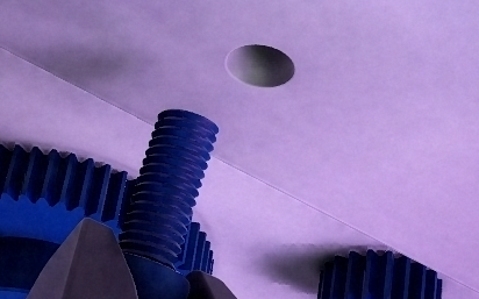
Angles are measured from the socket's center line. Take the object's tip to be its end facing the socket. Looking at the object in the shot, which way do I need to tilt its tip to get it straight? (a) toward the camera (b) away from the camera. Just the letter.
b
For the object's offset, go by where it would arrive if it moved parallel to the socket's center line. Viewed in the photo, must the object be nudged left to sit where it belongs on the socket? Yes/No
No
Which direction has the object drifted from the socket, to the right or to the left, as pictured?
It has drifted to the left.
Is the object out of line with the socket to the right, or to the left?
left
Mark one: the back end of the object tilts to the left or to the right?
left
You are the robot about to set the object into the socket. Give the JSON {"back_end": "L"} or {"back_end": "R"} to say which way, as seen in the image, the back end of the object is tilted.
{"back_end": "L"}
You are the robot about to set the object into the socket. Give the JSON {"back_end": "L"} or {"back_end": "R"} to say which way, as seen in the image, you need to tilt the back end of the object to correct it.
{"back_end": "R"}
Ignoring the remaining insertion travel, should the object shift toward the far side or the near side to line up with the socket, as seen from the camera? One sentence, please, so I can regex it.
It should shift toward the far side.
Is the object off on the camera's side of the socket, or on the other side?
the camera's side
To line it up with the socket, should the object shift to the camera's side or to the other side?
the other side
